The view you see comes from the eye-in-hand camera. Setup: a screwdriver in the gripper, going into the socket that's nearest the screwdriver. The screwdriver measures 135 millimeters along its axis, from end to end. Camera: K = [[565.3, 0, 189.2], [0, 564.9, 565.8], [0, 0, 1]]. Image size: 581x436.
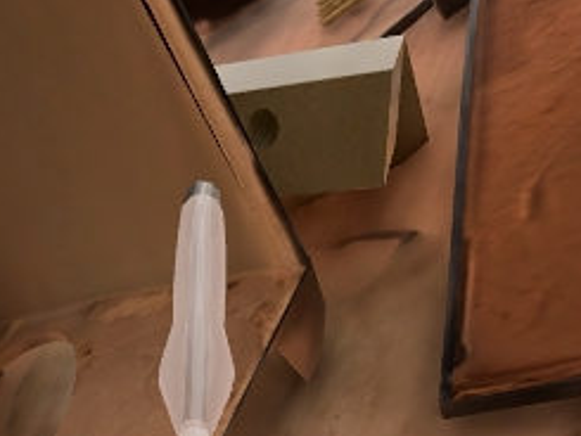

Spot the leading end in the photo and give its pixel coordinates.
(202, 200)
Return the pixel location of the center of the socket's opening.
(262, 129)
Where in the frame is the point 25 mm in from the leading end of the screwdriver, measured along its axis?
(200, 259)
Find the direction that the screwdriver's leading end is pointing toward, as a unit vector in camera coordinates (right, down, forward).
[0.03, -0.85, 0.53]
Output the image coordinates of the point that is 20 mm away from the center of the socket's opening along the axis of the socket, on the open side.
(248, 149)
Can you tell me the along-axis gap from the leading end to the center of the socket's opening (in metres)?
0.0868
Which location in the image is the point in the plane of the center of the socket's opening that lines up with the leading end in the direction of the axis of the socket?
(277, 96)
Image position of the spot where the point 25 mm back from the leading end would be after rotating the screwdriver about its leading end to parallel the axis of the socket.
(169, 246)
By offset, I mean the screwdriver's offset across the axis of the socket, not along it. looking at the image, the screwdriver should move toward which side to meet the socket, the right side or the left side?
the left side
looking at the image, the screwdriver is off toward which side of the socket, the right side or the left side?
the right side
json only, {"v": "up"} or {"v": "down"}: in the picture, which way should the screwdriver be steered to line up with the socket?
{"v": "down"}
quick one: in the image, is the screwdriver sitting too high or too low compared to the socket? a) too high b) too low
a
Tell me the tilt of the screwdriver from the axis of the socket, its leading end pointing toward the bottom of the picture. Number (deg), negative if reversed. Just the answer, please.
-5
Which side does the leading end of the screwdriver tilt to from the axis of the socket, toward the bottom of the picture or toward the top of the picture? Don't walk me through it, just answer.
Up
